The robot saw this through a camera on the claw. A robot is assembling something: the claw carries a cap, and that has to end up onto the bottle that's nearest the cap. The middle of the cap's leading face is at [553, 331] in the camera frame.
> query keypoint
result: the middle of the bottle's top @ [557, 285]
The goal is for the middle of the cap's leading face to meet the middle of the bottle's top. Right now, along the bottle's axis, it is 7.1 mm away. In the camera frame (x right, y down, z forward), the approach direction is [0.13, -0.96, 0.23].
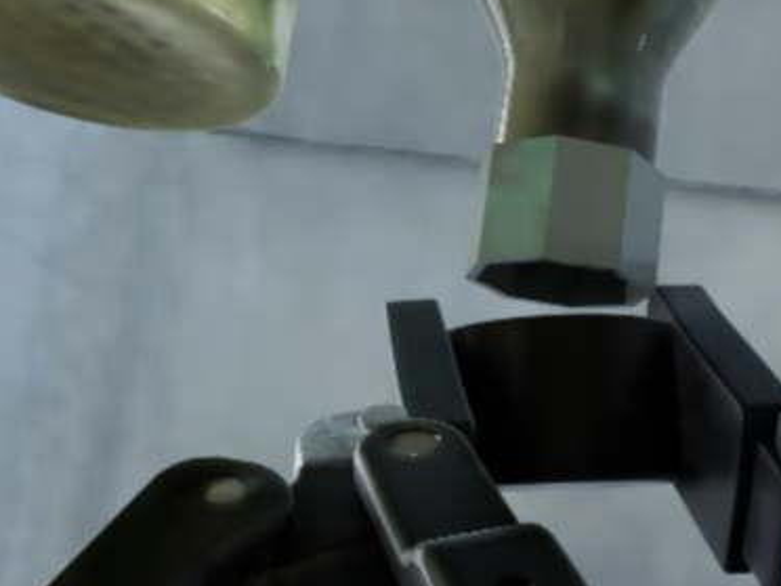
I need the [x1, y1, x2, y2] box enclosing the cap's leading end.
[435, 312, 673, 347]
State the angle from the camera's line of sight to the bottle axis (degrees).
75.7 degrees
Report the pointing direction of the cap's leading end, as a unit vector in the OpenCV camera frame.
[-0.04, -0.98, 0.18]
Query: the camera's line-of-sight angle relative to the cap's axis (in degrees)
82.0 degrees
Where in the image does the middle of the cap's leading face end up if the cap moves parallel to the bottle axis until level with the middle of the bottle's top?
[559, 279]
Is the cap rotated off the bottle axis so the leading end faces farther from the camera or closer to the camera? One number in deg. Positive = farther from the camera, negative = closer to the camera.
-4.2
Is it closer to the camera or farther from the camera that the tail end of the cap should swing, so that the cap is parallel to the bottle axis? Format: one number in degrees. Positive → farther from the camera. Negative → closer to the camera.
-4.2
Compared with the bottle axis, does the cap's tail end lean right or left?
right
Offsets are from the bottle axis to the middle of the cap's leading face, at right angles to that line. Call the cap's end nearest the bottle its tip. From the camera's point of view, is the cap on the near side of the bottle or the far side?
The near side.
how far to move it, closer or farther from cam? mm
farther, 3.5 mm
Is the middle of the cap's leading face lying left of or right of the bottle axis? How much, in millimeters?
right, 0.1 mm
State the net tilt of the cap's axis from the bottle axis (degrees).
10.3 degrees
